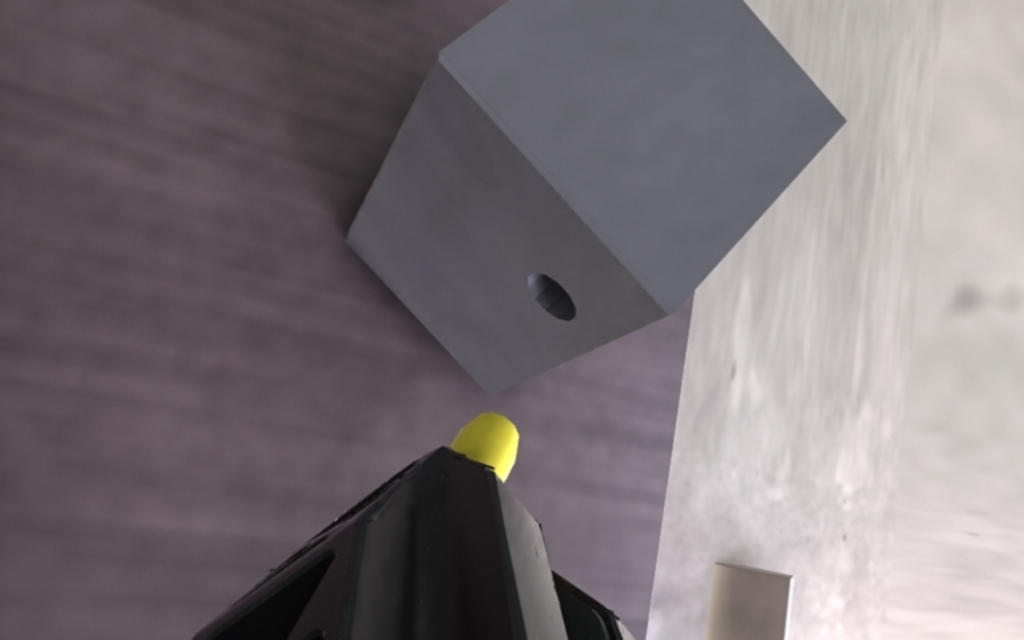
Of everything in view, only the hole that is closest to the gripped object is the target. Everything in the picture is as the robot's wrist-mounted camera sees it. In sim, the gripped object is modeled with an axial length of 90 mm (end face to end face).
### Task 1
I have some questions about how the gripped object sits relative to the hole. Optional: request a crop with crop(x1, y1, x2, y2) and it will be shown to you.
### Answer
crop(440, 220, 710, 490)
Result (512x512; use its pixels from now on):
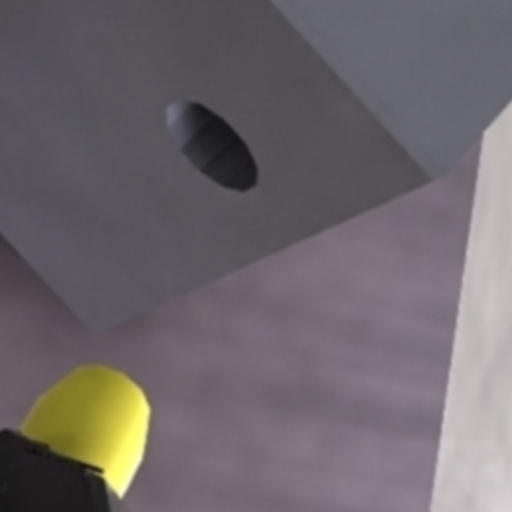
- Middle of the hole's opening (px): (211, 146)
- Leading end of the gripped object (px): (105, 401)
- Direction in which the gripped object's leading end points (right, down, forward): [0.36, -0.54, 0.76]
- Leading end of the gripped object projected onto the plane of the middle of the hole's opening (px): (285, 212)

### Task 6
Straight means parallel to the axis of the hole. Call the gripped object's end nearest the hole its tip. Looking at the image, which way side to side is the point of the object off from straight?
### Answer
Left

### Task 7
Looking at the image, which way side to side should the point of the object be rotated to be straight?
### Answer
Right

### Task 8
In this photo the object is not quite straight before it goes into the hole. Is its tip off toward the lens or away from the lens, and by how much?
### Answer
Away from the lens, 26°

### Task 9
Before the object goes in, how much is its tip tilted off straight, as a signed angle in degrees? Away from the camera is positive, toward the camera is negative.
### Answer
+26°

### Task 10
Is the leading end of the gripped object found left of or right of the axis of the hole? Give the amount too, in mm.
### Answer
Right, 7.6 mm
